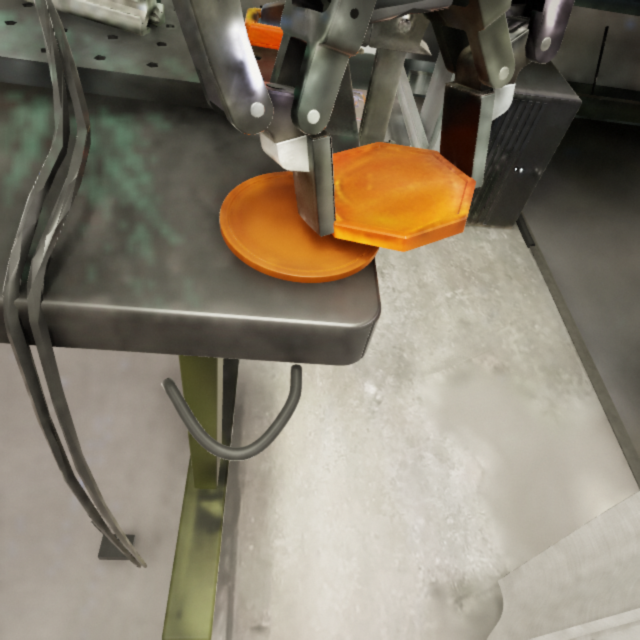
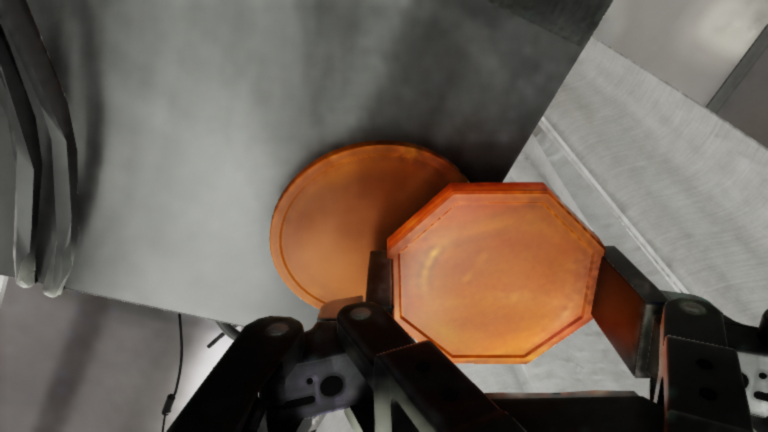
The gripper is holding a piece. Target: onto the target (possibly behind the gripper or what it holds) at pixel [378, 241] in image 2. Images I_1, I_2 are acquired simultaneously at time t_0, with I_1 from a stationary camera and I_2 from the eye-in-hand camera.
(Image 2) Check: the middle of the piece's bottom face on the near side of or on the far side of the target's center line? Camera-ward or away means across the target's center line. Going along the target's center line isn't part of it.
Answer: Far side

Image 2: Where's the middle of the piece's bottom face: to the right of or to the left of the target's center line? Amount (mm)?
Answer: 30 mm right

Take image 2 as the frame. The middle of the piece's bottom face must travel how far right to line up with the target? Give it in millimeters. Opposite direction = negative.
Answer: -30

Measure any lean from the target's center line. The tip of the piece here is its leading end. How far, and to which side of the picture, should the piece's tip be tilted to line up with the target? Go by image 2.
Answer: 5.6° to the left

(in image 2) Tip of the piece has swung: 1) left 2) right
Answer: 2

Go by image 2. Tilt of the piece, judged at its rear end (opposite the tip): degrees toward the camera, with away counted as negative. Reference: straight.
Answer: 6.8°
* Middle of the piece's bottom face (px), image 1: (389, 198)
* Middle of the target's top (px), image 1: (302, 218)
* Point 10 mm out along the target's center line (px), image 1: (305, 198)
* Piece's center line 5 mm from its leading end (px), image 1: (390, 188)
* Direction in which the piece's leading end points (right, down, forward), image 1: [0.01, 0.66, 0.75]
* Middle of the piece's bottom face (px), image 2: (489, 273)
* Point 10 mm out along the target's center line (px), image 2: (381, 261)
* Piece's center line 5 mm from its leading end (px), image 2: (492, 282)
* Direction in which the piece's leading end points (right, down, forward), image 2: [0.01, -0.47, 0.88]
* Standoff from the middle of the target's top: 10 mm
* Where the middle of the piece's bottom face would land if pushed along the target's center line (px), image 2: (481, 254)
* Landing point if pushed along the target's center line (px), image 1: (383, 217)

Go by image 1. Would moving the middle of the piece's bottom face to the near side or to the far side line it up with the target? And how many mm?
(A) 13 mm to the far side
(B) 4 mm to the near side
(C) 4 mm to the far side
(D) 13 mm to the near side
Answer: D

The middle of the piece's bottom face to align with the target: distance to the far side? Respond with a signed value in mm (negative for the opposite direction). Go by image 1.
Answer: -13
